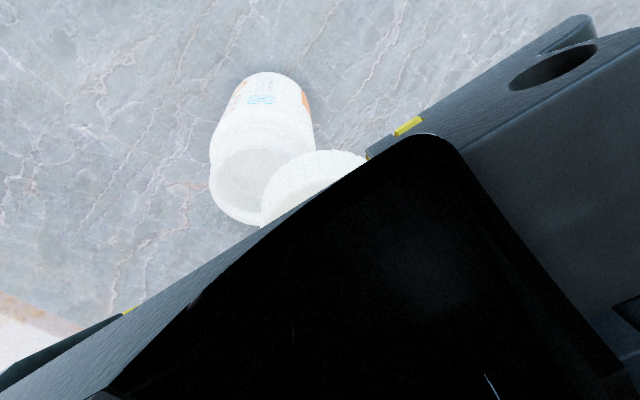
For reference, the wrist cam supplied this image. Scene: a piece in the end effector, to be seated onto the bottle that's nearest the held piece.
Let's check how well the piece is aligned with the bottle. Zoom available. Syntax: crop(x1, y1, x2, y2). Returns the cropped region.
crop(110, 0, 450, 340)
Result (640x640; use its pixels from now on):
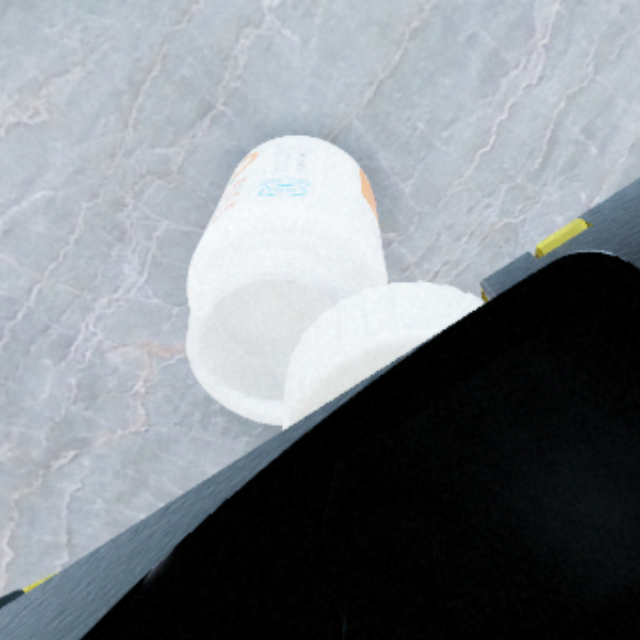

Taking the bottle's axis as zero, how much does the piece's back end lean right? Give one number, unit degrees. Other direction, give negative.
1

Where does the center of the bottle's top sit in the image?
[282, 355]

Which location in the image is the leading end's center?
[405, 388]

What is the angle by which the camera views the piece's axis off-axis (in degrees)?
38°

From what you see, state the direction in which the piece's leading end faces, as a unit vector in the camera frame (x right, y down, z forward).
[-0.10, -0.58, 0.81]

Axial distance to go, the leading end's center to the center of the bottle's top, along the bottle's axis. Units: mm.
13 mm

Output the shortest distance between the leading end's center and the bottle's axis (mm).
22 mm
